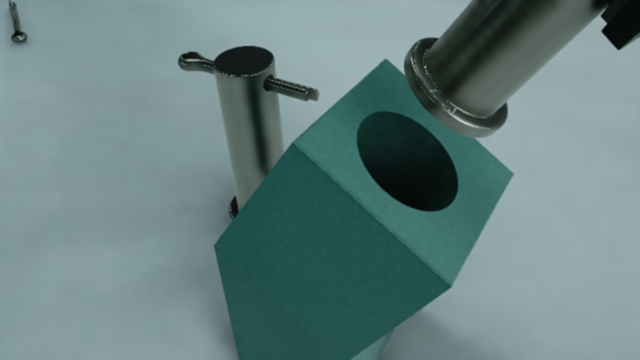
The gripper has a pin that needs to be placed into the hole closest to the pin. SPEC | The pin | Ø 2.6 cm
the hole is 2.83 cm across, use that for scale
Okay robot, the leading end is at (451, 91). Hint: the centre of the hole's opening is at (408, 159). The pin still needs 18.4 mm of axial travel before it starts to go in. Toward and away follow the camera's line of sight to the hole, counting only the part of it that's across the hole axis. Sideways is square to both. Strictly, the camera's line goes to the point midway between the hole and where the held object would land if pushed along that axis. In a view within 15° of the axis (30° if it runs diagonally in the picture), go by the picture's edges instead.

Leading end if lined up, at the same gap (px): (457, 110)
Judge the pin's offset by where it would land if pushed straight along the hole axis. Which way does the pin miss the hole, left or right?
left
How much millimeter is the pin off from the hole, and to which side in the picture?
3.8 mm to the left
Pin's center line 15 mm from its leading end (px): (497, 44)
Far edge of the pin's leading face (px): (472, 71)
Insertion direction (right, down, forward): [-0.47, 0.55, 0.69]
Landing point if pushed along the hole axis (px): (404, 140)
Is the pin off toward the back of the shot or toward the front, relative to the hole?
Toward the back
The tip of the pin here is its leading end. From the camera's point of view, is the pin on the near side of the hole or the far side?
The far side.
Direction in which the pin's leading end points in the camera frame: [-0.48, 0.55, 0.68]
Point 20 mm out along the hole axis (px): (461, 106)
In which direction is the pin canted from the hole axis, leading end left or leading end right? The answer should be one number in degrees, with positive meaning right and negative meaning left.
0
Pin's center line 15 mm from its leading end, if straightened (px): (496, 44)
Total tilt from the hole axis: 1°
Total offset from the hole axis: 5.7 mm
